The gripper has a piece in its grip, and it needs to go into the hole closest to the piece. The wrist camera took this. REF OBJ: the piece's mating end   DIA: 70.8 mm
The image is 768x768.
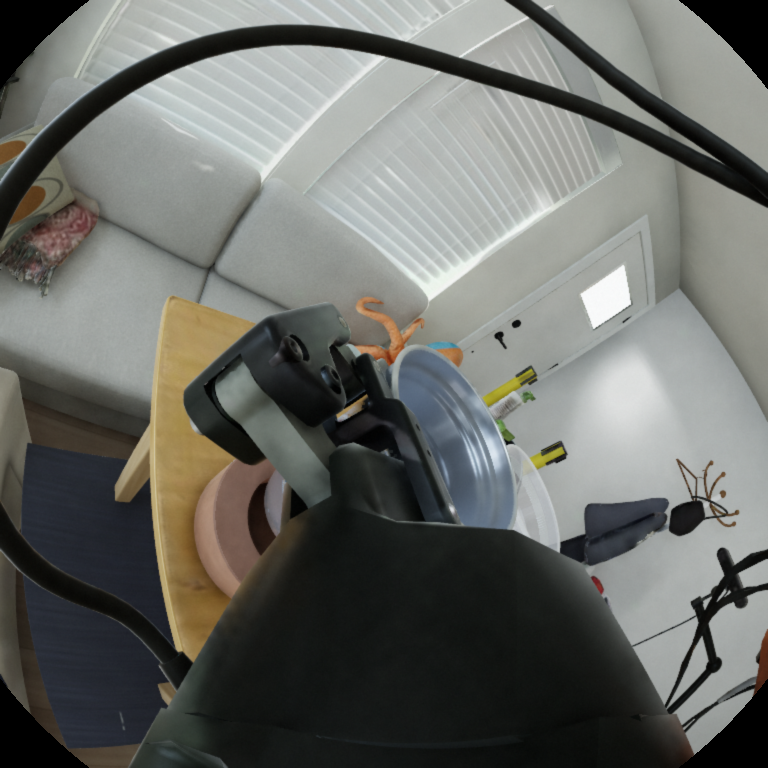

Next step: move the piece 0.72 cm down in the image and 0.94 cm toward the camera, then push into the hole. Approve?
Yes. It's already straight, so go ahead.
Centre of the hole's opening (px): [297, 524]
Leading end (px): [307, 509]
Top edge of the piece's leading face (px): [288, 463]
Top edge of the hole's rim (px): [276, 474]
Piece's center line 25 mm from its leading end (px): [330, 499]
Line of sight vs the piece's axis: 37.5°
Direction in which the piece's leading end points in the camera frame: [-0.72, 0.48, 0.51]
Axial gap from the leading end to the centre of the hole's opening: 0.47 cm
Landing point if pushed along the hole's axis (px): [303, 510]
